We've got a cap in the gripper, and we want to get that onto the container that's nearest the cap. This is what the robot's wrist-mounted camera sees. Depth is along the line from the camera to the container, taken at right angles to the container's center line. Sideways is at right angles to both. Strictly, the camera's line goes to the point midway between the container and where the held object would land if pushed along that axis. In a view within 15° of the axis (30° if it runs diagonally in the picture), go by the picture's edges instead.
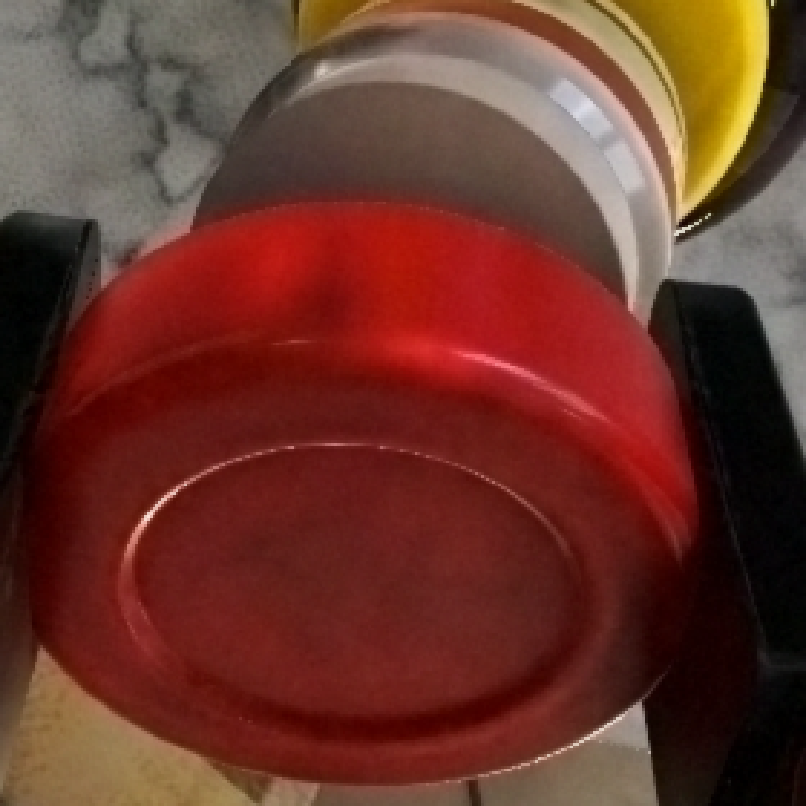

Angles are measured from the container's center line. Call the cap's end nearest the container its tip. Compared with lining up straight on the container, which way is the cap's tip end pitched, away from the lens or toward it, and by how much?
Toward the lens, 14.3°
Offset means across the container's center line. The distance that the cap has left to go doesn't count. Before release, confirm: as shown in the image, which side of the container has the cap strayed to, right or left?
Right
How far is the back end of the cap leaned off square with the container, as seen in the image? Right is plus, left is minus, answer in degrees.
18.5°
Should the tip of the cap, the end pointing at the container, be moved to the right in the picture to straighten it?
Yes
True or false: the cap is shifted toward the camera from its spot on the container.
True
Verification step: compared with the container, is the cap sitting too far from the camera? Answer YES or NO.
NO
